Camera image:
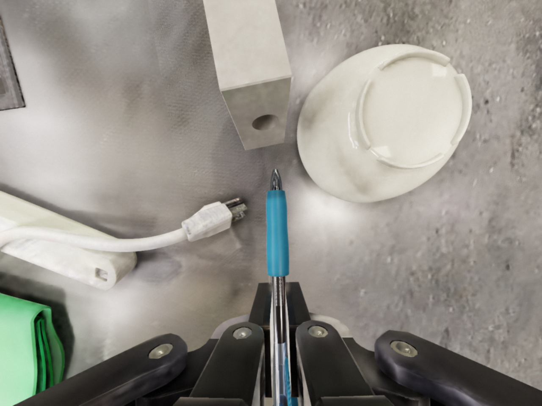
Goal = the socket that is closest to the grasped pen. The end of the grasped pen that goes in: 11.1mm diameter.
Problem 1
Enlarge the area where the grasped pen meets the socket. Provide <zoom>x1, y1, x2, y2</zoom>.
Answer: <zoom>160, 70, 350, 260</zoom>
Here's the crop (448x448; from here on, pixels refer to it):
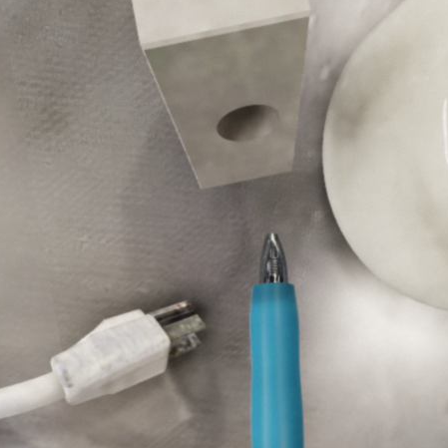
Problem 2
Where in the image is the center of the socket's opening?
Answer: (248, 124)
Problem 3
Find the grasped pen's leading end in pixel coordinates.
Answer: (271, 235)
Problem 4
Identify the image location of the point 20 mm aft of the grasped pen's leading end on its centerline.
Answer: (274, 321)
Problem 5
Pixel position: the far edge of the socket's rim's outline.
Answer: (252, 139)
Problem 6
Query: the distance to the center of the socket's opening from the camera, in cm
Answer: 10.9 cm
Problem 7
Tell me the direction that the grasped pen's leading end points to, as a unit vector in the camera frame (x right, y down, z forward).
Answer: [-0.03, -0.99, 0.16]
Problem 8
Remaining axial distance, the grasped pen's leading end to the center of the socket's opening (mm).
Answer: 25.7 mm
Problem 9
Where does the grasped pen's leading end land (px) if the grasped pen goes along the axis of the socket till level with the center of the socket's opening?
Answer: (250, 130)
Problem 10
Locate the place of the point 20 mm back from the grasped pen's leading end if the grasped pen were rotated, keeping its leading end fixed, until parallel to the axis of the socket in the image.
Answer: (289, 319)
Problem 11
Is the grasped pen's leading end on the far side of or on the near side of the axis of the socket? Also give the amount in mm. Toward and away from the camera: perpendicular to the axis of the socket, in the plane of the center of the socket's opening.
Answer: 3.1 mm to the far side
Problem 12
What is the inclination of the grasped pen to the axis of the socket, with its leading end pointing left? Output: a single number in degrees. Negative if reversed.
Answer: -10
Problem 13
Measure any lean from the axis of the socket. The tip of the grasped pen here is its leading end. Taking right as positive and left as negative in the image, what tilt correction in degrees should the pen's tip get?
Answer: -10°
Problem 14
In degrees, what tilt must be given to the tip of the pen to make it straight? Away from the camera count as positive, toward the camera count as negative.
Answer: -4°
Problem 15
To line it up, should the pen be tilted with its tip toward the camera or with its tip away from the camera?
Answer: Tilt it 4° with its tip toward the camera.
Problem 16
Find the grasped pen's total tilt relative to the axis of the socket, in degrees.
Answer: 10
